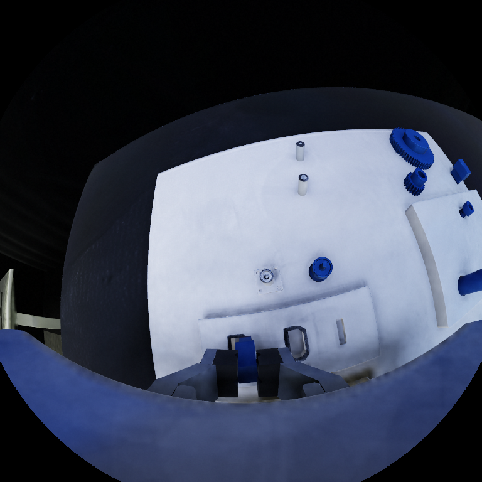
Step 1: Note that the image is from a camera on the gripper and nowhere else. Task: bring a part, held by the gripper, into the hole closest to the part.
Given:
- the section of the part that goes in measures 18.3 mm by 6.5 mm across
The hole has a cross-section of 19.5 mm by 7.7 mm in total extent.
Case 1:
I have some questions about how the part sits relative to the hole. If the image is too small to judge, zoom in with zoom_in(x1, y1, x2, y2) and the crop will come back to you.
zoom_in(190, 300, 290, 400)
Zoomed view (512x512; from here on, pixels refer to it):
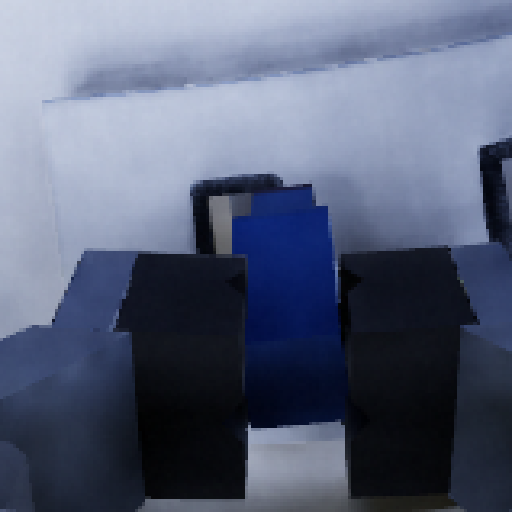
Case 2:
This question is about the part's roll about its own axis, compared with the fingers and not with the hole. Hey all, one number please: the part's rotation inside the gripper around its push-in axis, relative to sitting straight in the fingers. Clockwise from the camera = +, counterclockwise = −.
-7°
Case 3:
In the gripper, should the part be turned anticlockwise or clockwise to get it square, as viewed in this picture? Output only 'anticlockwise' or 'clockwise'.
clockwise
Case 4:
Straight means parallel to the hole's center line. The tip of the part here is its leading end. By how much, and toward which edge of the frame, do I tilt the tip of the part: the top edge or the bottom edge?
14° toward the bottom edge
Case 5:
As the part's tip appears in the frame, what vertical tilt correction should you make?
Tip tilted down
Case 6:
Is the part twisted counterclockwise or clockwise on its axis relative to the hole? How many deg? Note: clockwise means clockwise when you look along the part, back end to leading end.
2° clockwise
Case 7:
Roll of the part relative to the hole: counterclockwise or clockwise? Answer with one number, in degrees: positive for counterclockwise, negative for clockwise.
-2
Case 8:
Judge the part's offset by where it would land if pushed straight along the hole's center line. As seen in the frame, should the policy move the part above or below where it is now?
Below
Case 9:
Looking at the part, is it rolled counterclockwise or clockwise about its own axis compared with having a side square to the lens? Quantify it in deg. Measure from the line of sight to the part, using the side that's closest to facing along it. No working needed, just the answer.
7° counterclockwise
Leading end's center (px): (294, 258)
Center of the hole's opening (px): (246, 267)
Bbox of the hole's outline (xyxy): [206, 190, 288, 340]
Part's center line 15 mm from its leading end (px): (294, 322)
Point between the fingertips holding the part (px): (293, 310)
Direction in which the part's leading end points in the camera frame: [0.03, 0.14, 0.99]
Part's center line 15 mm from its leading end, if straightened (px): (265, 289)
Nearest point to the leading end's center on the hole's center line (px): (224, 286)
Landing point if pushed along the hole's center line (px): (310, 240)
